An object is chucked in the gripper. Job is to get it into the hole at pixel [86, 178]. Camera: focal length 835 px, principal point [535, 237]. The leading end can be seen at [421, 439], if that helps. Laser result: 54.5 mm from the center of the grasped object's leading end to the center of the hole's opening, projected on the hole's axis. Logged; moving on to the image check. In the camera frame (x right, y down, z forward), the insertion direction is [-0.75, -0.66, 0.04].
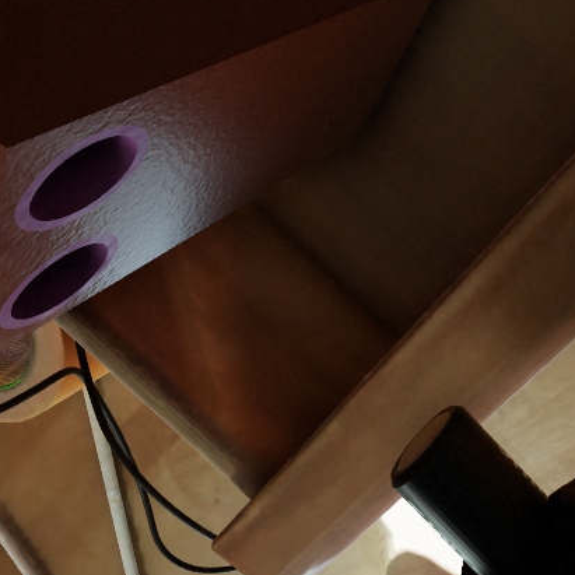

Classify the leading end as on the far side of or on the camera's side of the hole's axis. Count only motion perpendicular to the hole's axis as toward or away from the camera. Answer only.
far side
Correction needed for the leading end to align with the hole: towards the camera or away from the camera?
towards
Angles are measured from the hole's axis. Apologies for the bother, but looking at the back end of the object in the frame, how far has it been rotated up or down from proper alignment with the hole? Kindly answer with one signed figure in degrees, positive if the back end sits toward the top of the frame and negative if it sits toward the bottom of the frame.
-2°
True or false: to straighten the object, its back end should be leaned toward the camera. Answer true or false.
true
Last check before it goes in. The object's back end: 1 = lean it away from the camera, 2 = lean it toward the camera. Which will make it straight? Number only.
2
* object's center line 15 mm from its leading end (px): [497, 513]
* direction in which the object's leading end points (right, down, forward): [-0.68, -0.72, -0.14]
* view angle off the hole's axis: 65°
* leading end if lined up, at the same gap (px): [402, 462]
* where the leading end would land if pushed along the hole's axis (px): [127, 175]
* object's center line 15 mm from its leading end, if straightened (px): [504, 513]
